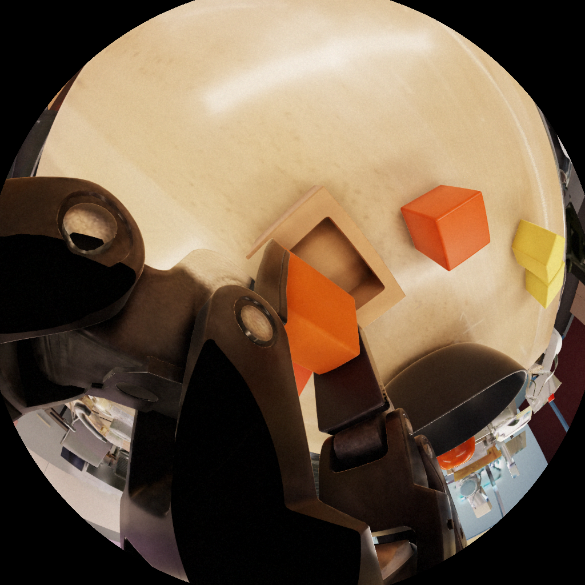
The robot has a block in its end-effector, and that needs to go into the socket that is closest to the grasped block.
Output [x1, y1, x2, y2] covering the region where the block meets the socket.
[150, 150, 430, 430]
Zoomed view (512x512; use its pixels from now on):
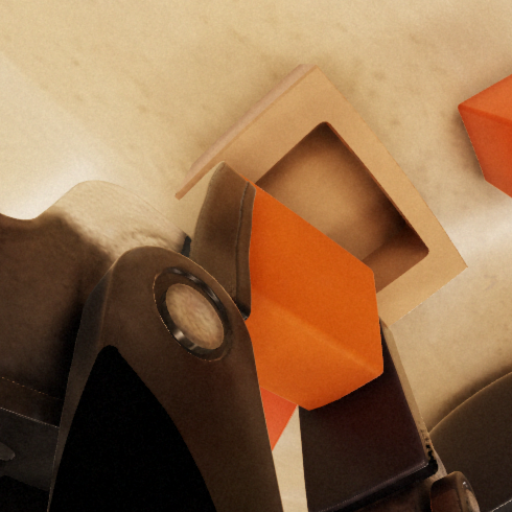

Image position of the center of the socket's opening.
(344, 224)

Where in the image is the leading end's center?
(281, 251)

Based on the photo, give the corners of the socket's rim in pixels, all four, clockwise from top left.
(240, 194), (325, 118), (431, 252), (356, 309)

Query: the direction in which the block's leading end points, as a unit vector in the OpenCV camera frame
[0.12, -0.59, 0.80]

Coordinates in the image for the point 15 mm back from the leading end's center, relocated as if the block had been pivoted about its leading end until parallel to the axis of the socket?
(287, 289)

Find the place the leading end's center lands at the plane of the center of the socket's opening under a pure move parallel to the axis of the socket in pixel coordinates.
(280, 242)

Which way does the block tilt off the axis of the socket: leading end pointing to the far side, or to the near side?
Near side

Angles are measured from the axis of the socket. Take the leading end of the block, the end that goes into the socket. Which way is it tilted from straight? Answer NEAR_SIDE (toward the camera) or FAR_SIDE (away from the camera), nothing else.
NEAR_SIDE

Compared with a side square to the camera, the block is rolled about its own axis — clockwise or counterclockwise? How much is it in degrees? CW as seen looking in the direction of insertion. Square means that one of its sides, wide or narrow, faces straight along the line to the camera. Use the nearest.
Clockwise, 32 degrees

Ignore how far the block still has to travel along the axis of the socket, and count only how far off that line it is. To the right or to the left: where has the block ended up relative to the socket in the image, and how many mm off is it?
To the left, 14.9 mm

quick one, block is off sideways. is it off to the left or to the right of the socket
to the left

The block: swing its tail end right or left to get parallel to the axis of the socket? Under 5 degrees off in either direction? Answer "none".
Right

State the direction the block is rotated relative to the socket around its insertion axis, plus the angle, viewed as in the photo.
counterclockwise, 10°

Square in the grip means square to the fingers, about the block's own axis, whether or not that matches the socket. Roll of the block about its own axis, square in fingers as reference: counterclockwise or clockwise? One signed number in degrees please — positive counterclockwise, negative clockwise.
11
